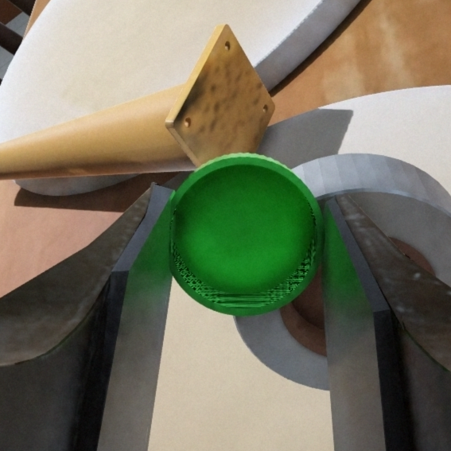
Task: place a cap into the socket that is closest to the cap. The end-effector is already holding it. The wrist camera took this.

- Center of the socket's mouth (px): [358, 300]
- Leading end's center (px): [242, 225]
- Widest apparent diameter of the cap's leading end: 148 px
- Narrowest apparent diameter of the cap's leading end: 145 px
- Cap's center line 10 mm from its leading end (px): [243, 235]
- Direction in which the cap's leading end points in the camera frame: [-0.01, -0.15, 0.99]
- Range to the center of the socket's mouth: 17.6 cm
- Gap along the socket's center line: 5.4 mm
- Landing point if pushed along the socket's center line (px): [242, 213]
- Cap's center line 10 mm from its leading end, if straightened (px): [243, 251]

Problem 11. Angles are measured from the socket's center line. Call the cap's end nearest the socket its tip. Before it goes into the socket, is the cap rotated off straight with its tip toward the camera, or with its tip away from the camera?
It's rotated with its tip away from the camera.

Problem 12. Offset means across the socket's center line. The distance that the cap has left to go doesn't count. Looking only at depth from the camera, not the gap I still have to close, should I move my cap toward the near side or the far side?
Toward the far side.

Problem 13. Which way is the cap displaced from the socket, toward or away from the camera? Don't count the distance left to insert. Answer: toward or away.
toward

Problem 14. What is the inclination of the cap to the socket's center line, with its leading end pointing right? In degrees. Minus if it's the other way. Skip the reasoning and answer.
-4

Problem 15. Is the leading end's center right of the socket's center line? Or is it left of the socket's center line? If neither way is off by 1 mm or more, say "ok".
Left
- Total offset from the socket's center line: 37.6 mm
